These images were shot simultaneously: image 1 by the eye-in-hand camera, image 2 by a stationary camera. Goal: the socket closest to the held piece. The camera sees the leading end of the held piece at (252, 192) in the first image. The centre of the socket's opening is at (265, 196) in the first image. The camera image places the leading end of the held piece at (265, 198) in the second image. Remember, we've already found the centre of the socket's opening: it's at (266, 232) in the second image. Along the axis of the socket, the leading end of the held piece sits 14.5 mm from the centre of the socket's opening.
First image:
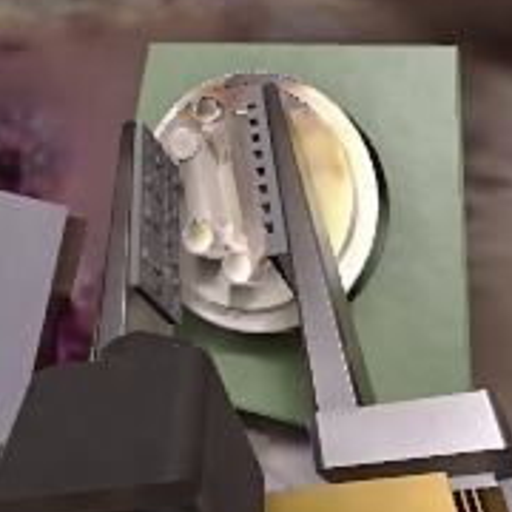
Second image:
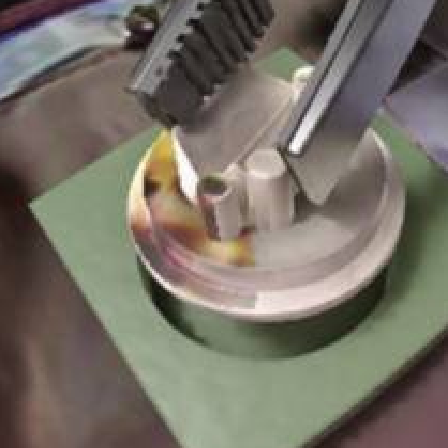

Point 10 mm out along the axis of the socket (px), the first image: (256, 191)
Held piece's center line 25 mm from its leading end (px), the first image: (228, 181)
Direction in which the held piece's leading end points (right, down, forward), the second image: [0.26, 0.58, 0.77]
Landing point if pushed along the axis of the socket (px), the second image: (267, 229)
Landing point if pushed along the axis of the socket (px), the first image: (266, 200)
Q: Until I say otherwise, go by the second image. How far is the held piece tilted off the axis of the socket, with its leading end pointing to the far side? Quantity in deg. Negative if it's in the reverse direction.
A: -4
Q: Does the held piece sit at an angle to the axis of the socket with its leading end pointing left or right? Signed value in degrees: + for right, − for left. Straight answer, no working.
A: 1
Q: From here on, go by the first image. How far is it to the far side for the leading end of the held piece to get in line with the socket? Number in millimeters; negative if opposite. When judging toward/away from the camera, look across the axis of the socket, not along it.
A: 1
